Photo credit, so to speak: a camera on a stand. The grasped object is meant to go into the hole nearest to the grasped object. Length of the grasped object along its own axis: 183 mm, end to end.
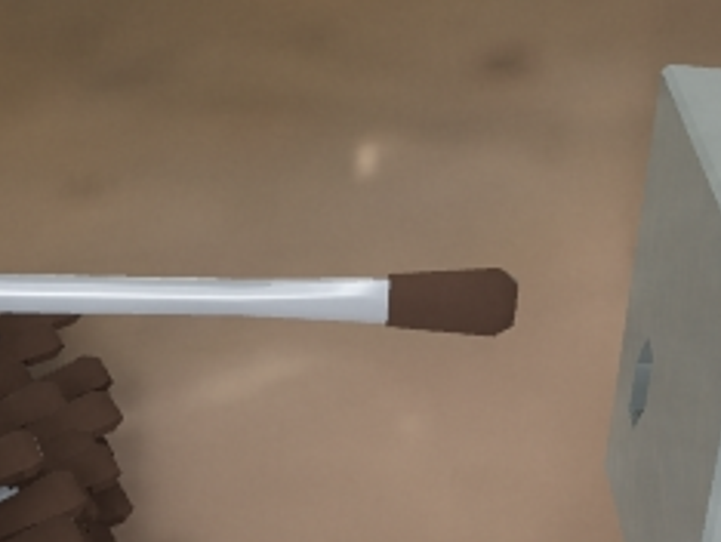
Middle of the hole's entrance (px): [640, 384]
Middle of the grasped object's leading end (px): [515, 303]
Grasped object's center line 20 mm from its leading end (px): [251, 298]
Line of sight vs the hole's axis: 78 deg
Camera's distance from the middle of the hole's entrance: 13.9 cm
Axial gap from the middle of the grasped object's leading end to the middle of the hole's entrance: 9.0 mm
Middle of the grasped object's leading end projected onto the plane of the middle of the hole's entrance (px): [625, 307]
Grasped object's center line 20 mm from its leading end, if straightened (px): [251, 292]

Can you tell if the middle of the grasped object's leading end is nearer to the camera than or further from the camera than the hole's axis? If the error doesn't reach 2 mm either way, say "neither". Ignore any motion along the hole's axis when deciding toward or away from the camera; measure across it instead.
Further

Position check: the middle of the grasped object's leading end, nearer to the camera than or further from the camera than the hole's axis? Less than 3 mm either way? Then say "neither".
Further

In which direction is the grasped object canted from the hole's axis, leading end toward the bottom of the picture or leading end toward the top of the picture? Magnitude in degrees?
1 deg up
